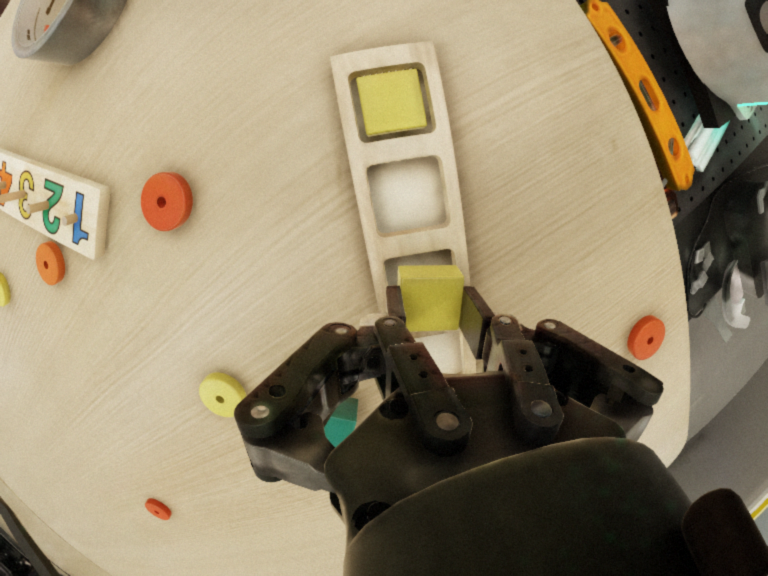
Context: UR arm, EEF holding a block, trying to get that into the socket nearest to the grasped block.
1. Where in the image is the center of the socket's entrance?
(423, 287)
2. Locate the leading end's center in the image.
(426, 291)
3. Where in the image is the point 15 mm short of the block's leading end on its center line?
(431, 303)
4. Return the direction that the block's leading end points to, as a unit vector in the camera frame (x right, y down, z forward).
[-0.05, -0.41, 0.91]
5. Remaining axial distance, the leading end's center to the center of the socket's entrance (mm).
4.9 mm
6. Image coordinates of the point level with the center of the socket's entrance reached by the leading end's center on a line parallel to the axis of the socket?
(425, 288)
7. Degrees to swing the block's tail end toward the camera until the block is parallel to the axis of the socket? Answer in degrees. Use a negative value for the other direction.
+4
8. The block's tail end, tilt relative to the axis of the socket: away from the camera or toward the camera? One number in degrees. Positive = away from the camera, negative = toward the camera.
+4
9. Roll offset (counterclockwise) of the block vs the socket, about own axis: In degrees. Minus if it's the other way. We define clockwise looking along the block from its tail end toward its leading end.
-10
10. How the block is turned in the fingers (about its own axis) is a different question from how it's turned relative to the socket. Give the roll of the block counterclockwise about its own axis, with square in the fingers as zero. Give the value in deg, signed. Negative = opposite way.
+1
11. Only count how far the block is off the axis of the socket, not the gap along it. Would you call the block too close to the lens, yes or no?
No
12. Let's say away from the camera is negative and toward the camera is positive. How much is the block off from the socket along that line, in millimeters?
-1.0 mm
